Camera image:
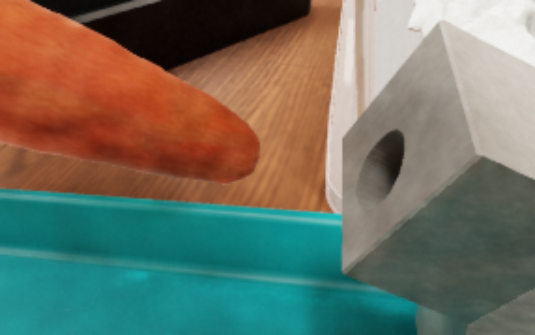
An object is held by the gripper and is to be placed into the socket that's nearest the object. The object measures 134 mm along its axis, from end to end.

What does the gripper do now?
Tilt the object's rear end 4° away from the camera, pivoting on its leading end. Move the object 6.6 mm up in the image and 2.0 mm away from the camera. Then push it straight in.

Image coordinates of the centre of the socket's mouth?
x=379, y=169

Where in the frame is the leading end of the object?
x=258, y=163

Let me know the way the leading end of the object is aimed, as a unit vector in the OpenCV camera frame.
[0.90, 0.37, 0.23]

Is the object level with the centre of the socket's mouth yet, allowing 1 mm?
No

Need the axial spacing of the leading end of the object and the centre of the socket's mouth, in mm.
18.9 mm

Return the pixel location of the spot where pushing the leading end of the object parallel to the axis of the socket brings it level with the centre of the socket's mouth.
x=367, y=210

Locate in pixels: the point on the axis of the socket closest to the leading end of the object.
x=273, y=122
